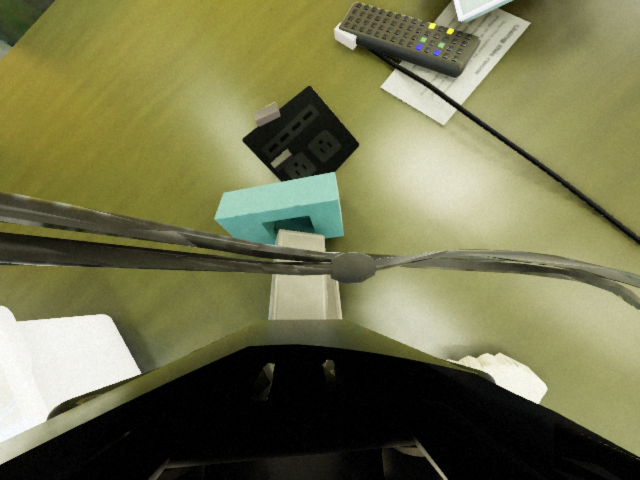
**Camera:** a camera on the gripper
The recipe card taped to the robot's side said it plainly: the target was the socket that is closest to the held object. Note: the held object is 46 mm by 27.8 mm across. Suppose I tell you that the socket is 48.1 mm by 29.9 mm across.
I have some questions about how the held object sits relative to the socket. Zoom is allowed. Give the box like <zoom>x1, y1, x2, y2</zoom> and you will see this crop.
<zoom>220, 200, 390, 370</zoom>
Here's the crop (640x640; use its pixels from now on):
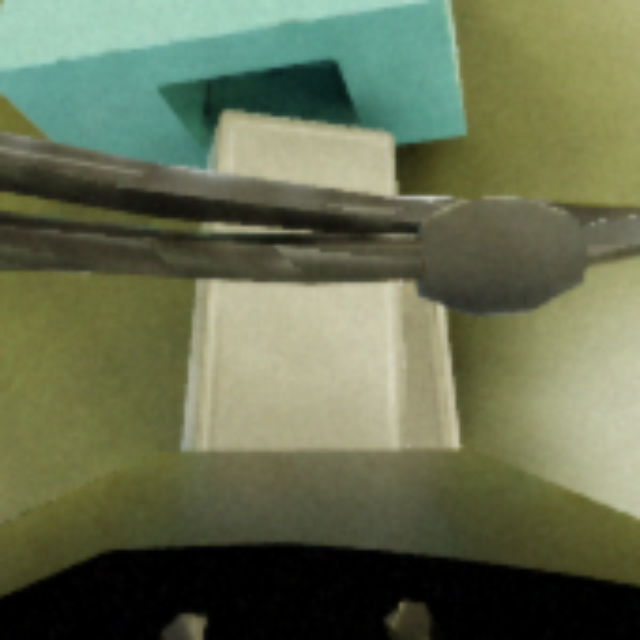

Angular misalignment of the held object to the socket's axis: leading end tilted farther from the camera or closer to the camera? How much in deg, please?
closer, 6°

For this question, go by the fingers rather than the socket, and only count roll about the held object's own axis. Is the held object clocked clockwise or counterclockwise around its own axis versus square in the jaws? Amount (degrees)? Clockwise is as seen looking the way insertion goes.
clockwise, 13°

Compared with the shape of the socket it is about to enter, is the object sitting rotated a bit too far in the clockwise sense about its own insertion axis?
Yes

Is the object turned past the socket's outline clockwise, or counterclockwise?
clockwise

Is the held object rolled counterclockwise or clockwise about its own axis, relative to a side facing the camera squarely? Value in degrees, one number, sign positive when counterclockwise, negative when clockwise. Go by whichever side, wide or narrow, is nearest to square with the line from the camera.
-12

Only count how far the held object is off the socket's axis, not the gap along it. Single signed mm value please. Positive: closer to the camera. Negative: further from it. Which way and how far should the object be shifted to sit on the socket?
6.4
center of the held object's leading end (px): [298, 143]
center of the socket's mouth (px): [262, 106]
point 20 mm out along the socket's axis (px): [258, 170]
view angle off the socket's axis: 54°
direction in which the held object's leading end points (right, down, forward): [-0.03, -0.89, 0.45]
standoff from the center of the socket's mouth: 6.9 mm
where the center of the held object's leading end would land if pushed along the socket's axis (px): [299, 122]
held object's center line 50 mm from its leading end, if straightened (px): [293, 320]
